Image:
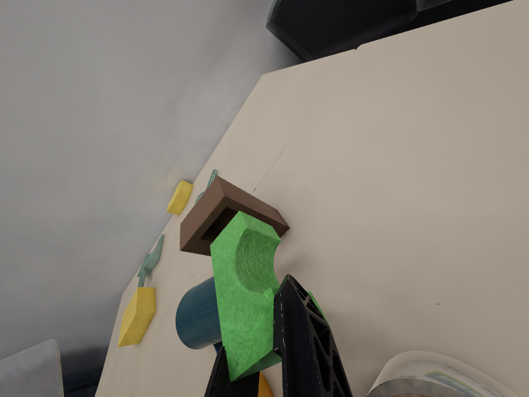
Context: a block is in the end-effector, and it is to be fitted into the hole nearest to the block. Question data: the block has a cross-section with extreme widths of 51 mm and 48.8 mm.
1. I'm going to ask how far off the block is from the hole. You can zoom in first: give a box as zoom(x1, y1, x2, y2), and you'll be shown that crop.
zoom(120, 130, 340, 350)
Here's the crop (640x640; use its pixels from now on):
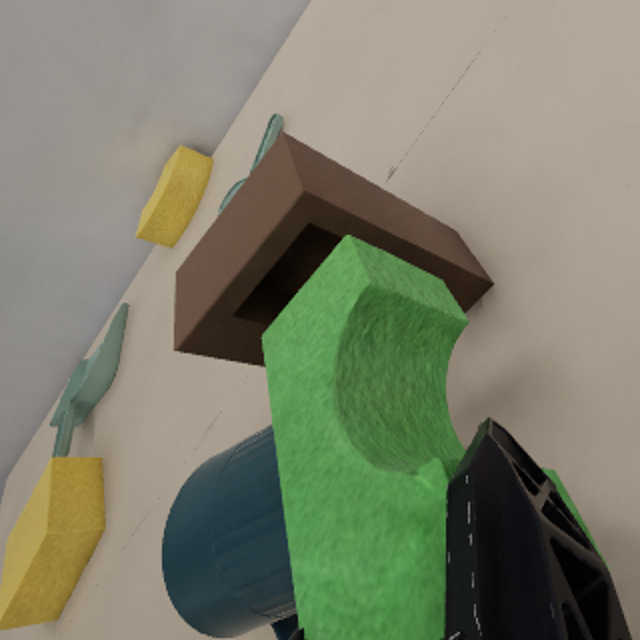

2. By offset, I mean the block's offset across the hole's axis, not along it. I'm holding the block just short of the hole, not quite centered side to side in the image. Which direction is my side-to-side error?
Rightward.

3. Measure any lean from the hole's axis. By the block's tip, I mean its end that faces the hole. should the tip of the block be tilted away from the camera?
no

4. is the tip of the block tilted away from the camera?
yes

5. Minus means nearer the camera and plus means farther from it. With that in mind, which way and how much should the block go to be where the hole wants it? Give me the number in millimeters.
+11.9 mm

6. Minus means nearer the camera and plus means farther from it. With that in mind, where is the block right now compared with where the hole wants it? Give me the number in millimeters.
-11.9 mm
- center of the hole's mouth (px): (320, 288)
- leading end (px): (357, 304)
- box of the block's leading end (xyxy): [260, 232, 443, 361]
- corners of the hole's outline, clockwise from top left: (308, 222), (400, 262), (329, 340), (231, 316)
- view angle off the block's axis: 48.8°
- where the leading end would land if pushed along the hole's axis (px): (340, 259)
